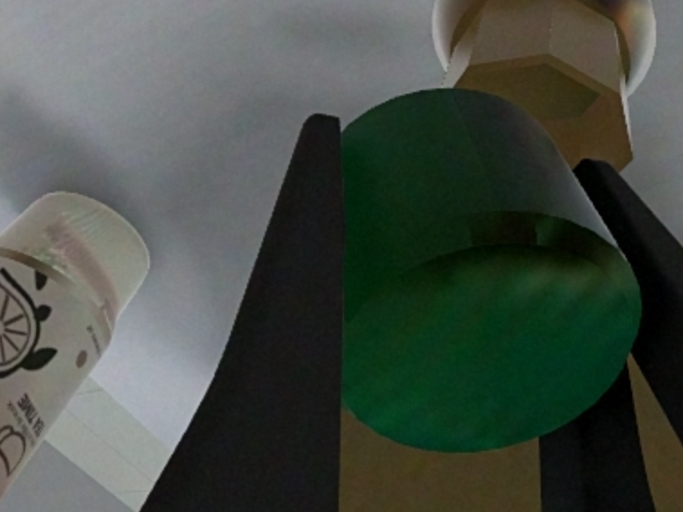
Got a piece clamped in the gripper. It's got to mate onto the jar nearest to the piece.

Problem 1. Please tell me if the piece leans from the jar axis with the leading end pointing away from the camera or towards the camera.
Away
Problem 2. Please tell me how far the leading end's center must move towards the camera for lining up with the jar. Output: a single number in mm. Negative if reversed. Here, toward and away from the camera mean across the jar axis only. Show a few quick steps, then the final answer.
Leading end at (439, 197), jar at (529, 139)
Gap along the axis ≈ 11.0 mm
Pushed straight on, it lands at (455, 141)
Its miss has a component of 17.6 px away from the camera
Scale that way ≈ 5.66 px/mm
Offset = 17.6 / 5.66 = 3.1 mm
Answer: +3.1
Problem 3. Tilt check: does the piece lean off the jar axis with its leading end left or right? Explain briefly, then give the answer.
Leading end at (439, 197)
20 mm back along its center line: (477, 331)
If it were straight, that would be at (401, 341)
The difference has a component of 72.9 px right
At about 10.39 px/mm, that's 72.9 / 10.39 = 7.0 mm
Its rear end leans asin(7.0 / 20) = 20° that way, so its leading end points left
Answer: Left
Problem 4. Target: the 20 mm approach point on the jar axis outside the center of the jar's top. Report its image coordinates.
(515, 256)
